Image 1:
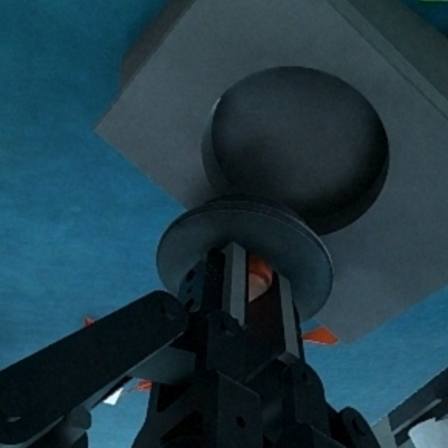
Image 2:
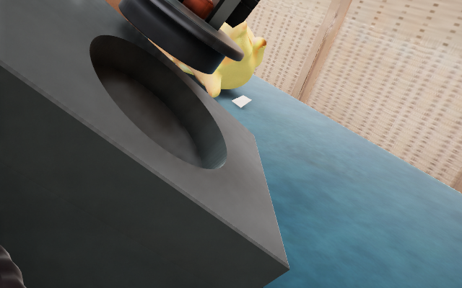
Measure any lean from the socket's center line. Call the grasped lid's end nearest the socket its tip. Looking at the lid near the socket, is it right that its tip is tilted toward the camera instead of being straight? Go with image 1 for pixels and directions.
Yes
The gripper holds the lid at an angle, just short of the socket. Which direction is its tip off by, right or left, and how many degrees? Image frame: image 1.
Left, 5 degrees
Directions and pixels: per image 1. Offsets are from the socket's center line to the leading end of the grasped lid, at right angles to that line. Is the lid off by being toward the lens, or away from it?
Away from the lens, 35 mm.
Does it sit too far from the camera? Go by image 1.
Yes.
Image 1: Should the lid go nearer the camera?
Yes
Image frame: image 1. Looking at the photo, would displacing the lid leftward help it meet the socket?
No
